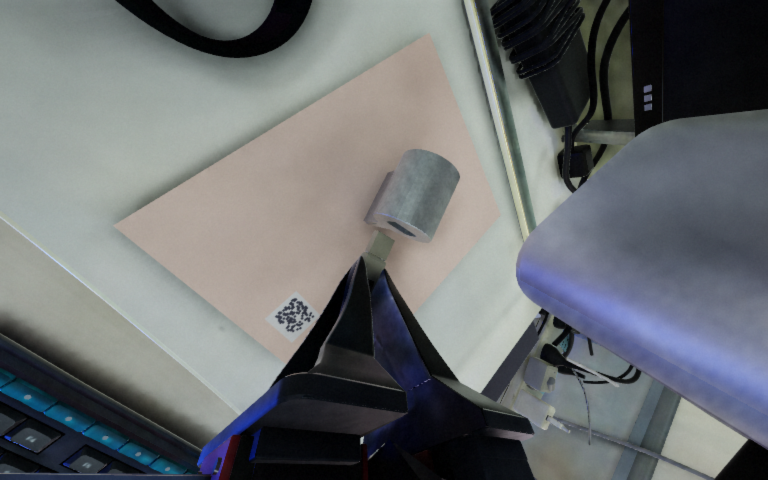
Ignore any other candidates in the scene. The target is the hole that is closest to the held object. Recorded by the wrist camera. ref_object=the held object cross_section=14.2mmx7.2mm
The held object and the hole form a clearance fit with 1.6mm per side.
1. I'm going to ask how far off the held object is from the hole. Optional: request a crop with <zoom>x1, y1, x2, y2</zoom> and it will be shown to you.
<zoom>350, 180, 460, 290</zoom>
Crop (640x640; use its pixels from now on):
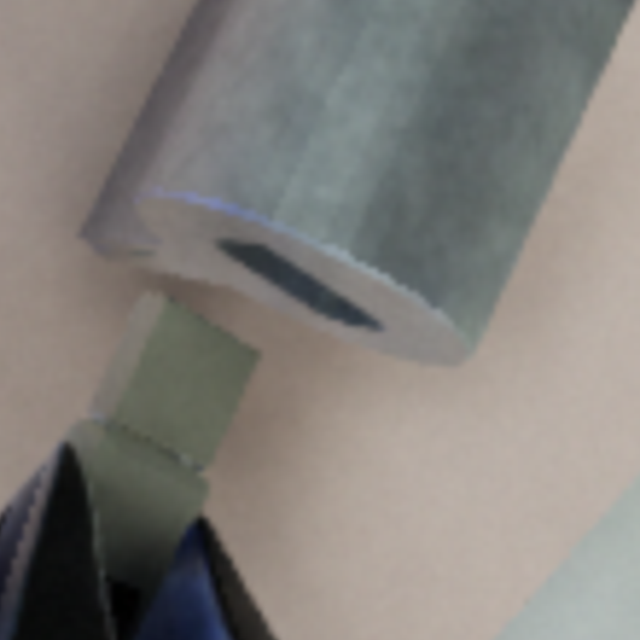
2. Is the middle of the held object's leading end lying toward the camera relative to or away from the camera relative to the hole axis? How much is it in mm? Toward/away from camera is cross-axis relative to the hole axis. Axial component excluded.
Can't tell exactly from this view: somewhere between 6 mm toward and 5 mm away. A closer look or another angle would help.
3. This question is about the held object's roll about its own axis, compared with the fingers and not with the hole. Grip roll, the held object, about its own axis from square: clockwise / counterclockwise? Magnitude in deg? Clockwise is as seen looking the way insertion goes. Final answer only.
7° clockwise
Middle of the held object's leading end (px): [203, 322]
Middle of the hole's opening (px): [299, 285]
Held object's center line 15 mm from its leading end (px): [133, 473]
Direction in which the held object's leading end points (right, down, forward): [0.41, -0.90, 0.14]
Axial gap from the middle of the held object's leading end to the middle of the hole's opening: 7 mm
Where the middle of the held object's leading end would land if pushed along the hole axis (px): [235, 254]
